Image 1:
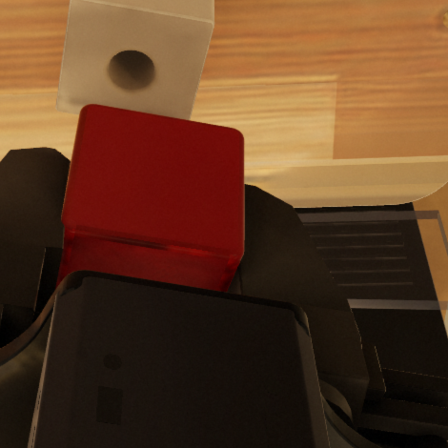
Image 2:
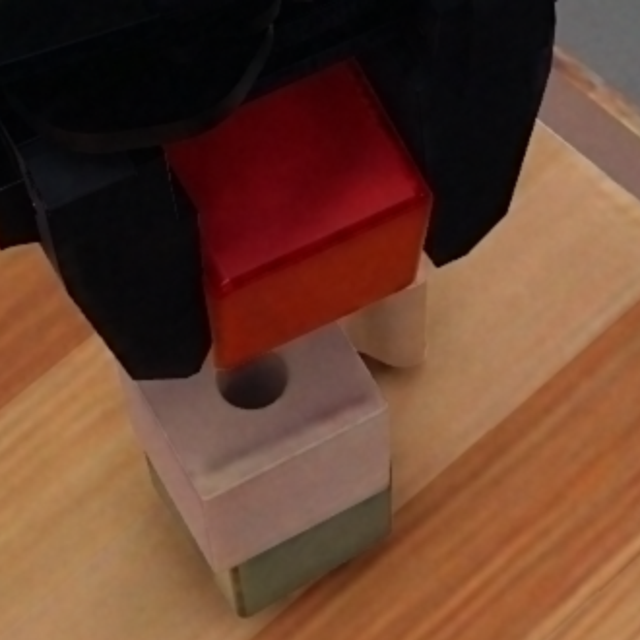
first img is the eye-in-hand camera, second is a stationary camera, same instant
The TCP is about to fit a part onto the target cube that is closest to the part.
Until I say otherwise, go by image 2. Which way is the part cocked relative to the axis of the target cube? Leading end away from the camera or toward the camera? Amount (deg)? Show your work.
If it were straight, the part would be seen about 30° from end-on
It's seen about 23° from end-on
Its back end leans 30 - 23 = 7° toward the camera, so its leading end points away from the camera
So: Away, 7°
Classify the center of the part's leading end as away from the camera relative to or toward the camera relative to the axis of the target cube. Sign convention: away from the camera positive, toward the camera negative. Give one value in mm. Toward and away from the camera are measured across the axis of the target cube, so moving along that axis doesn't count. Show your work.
Image 2: leading end at x=265, y=233, target cube at x=249, y=371
Image 1: leading end at x=148, y=169, target cube at x=131, y=69
Let g be the gap along the axis, d the offset away from image 2's camera, and s the offset to the right in image 2
s ≈ 4.6 mm
In image 2 it looks 17.4 mm out along the axis: 0.46 g + 0.89 d - 0.01 s = 17.4
In image 1 it looks 18.1 mm out along the axis: 0.54 g - 0.76 d + 0.36 s = 18.1
Solving: g = 33.6 mm, d = 2.2 mm
So: 2.2
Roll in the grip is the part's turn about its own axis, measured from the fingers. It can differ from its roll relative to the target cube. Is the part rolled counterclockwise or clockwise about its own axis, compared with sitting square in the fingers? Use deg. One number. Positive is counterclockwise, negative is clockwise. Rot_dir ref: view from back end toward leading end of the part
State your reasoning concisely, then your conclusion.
Across its leading end, its midline runs from x=165, y=279 to x=364, y=188
Square in the fingers, that would run from x=165, y=279 to x=364, y=189
So it's rolled about 0°
So: 0
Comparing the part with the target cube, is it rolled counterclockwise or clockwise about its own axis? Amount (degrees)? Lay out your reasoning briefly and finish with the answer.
Across its leading end, its midline runs from x=165, y=279 to x=364, y=188
Matched to the target cube, that would run from x=166, y=281 to x=363, y=187
So it's rolled about 1° clockwise
So: Clockwise, 1°
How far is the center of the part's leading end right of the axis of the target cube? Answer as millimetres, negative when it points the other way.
4.6
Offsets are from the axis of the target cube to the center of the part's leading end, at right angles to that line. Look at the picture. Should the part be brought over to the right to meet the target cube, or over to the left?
left
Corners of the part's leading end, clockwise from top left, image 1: x=83, y=97, x=245, y=127, x=205, y=230, x=63, y=206
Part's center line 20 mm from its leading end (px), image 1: x=141, y=253
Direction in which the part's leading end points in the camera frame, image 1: [0.07, -0.75, 0.66]
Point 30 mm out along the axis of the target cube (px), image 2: x=234, y=267
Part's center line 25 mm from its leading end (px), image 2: x=270, y=153
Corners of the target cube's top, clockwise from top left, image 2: x=106, y=337, x=294, y=246, x=393, y=405, x=201, y=502
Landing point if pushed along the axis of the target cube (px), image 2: x=279, y=352
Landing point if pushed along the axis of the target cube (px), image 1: x=155, y=71
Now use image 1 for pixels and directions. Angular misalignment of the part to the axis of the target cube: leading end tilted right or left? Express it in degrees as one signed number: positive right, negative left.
1
